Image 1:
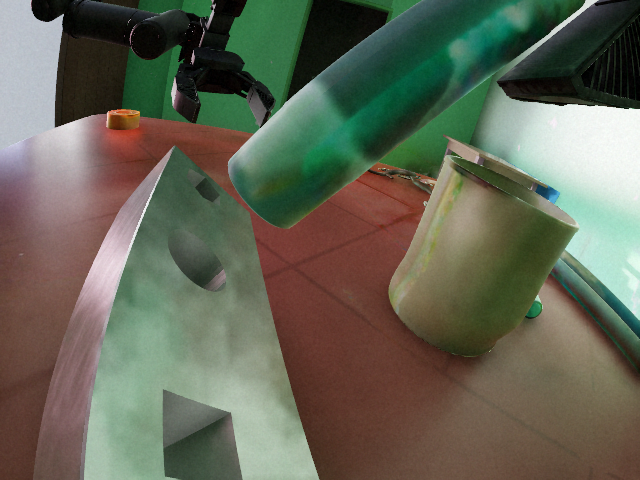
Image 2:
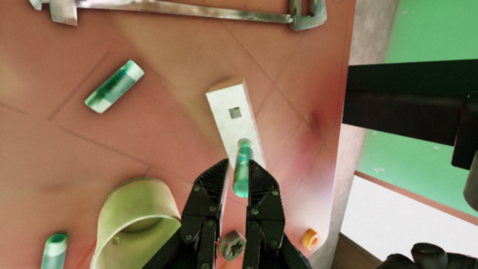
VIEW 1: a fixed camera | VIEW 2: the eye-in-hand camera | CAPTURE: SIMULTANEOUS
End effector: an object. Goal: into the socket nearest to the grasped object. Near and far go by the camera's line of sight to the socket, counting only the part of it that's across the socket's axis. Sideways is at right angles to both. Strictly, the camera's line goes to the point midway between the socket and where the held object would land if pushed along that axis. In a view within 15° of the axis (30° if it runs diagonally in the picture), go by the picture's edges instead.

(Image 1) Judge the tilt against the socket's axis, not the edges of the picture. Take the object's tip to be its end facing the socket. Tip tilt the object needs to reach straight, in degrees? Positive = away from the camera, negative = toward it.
-8°

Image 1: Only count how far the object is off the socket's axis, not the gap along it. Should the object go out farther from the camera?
Yes

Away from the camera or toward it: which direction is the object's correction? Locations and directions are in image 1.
Away from the camera.
